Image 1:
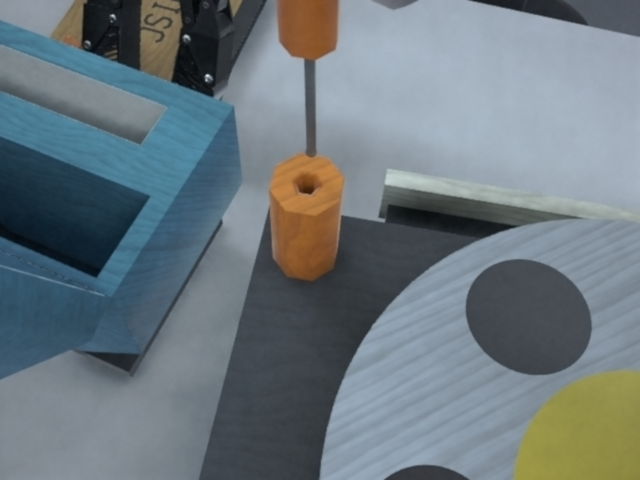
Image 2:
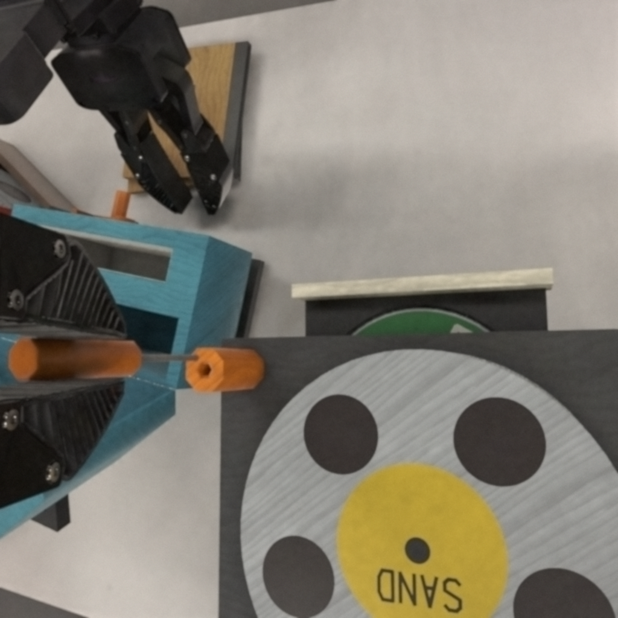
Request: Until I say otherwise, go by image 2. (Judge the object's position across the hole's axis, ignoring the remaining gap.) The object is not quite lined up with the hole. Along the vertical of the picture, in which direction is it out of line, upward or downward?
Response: Upward
